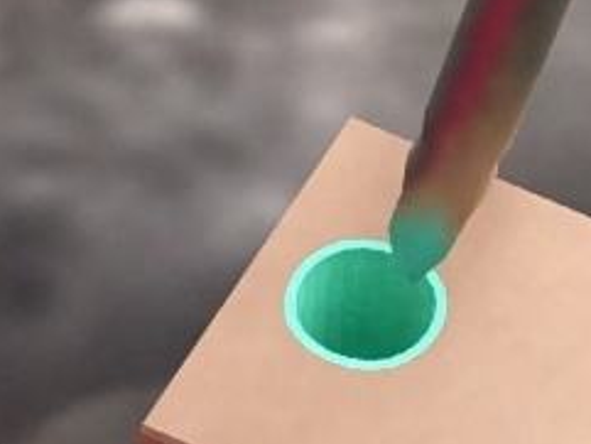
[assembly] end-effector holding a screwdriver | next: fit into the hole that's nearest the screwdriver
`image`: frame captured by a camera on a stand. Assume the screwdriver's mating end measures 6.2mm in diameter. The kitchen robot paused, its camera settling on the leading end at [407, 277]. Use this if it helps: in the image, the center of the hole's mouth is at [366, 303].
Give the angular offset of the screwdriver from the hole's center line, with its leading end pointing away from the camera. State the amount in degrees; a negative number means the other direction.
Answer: 0
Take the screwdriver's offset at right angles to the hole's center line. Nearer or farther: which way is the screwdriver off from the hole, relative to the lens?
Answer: Farther
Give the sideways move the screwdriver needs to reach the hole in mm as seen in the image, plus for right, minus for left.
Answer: -3 mm
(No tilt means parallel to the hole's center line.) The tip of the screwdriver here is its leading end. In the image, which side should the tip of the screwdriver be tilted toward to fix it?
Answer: Right
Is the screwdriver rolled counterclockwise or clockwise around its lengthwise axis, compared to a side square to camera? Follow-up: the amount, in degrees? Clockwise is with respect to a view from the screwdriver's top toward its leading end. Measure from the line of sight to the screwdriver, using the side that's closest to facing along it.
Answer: 7 deg clockwise
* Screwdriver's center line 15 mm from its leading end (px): [457, 153]
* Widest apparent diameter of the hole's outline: 142 px
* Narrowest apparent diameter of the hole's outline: 112 px
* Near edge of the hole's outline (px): [361, 361]
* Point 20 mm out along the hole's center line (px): [377, 128]
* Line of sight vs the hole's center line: 36 deg
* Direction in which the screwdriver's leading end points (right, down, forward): [-0.38, 0.56, 0.74]
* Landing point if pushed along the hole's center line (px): [407, 282]
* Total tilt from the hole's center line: 10 deg
